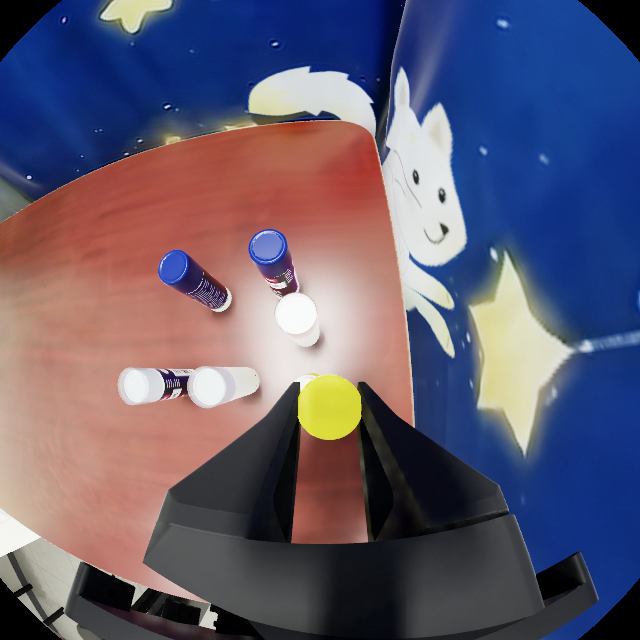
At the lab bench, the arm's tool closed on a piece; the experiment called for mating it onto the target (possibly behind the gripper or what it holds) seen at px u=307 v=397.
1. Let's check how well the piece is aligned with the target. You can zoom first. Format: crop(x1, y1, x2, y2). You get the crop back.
crop(250, 320, 390, 460)
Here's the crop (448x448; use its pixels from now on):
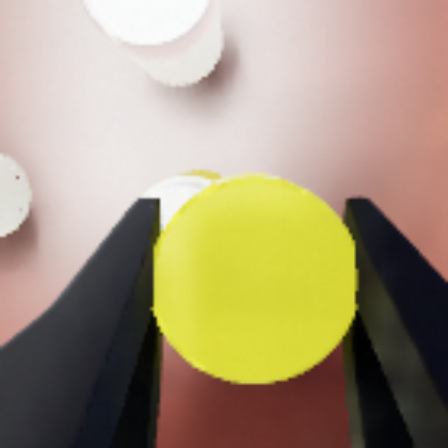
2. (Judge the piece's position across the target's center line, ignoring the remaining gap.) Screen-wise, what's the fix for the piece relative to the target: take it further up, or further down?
Take it further down on the screen.
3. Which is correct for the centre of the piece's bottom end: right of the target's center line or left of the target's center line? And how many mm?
Right, 11.7 mm
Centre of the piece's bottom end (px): (250, 258)
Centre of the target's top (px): (182, 246)
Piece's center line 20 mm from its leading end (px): (254, 277)
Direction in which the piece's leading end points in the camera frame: [0.01, 0.17, 0.99]
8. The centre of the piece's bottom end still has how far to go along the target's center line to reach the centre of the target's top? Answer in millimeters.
Can't tell exactly from nearly end-on: probably 28 to 45 mm. A side view would help.
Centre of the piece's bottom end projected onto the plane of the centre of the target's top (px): (247, 237)
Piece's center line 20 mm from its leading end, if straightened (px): (254, 278)
